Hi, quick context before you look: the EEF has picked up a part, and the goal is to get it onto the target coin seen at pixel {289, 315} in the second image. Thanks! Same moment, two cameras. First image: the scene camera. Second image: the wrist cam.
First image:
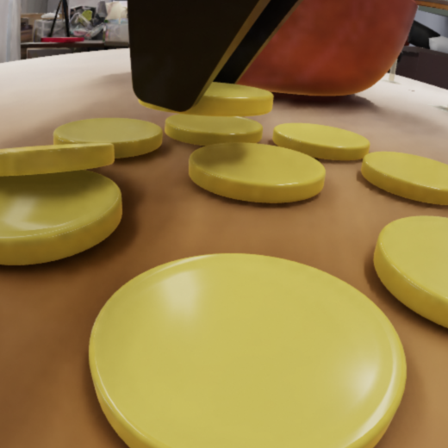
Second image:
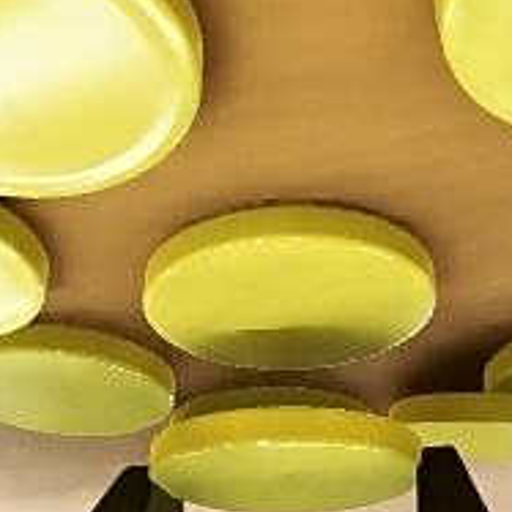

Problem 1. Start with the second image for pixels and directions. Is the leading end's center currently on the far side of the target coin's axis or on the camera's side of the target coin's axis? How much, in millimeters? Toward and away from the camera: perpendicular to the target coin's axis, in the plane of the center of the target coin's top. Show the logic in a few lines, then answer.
The second image: leading end at [287, 451], target coin at [289, 315]
The first image: leading end at [205, 104], target coin at [258, 159]
Let g be the gap along the axis, d the offset away from the second image's camera, and s the offset to the right in the second image
s ≈ -0.4 mm
In the second image it looks 14.6 mm out along the axis: 0.89 g + 0.45 d = 14.6
In the first image it looks -12.4 mm across the axis (right is positive): -0.96 d - 0.29 s = -12.4
Solving: g = 9.8 mm, d = 13.0 mm
Answer: Far side, 13.0 mm

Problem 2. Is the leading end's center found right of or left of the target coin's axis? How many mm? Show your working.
Leading end at [287, 451], target coin at [289, 315]
Gap along the axis ≈ 9.7 mm
Pushed straight on, it lands at [286, 368]
Its miss has a component of 4.2 px left
Scale that way ≈ 9.73 px/mm
Offset = 4.2 / 9.73 = 0.4 mm
Answer: Left, 0.4 mm

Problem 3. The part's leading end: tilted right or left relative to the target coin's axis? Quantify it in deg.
Right, 1°
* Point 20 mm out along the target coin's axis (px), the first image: [269, 63]
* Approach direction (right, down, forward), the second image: [0.02, -0.76, 0.65]
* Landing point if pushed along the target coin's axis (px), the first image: [202, 148]
